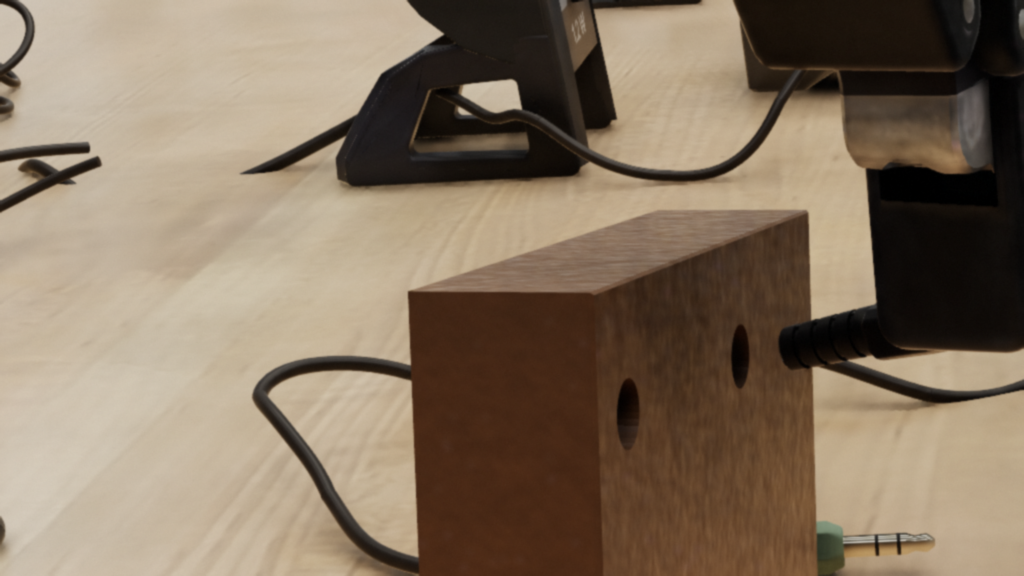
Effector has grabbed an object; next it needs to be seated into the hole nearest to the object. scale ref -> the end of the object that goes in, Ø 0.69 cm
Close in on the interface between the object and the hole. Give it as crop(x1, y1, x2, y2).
crop(680, 230, 910, 460)
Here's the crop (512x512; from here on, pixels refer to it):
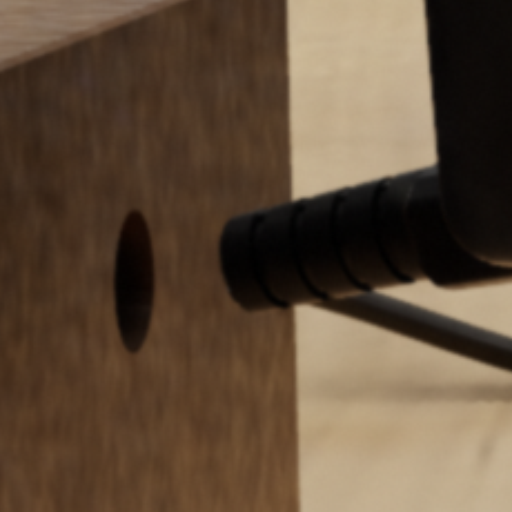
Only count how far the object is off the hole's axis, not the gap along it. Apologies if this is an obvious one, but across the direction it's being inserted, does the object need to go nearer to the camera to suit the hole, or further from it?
further
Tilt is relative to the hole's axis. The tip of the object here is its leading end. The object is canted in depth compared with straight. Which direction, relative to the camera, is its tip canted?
Away from the camera
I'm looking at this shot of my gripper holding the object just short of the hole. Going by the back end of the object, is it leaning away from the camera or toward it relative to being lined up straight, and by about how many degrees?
Toward the camera, 14°
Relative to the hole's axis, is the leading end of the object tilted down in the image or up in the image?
Down
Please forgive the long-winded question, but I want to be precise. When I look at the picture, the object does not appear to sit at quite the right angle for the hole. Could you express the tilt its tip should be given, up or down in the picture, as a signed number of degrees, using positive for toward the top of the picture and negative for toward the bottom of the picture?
+12°
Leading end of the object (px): (240, 266)
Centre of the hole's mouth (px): (134, 281)
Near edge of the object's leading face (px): (216, 268)
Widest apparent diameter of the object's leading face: 101 px
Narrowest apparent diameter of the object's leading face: 48 px
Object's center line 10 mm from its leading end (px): (378, 234)
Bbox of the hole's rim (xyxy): [114, 209, 154, 353]
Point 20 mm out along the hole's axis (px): (441, 286)
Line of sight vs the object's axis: 61°
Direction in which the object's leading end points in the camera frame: [-0.81, 0.21, 0.55]
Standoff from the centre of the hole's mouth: 7.6 mm
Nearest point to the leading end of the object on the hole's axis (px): (250, 283)
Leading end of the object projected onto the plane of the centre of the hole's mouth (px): (124, 264)
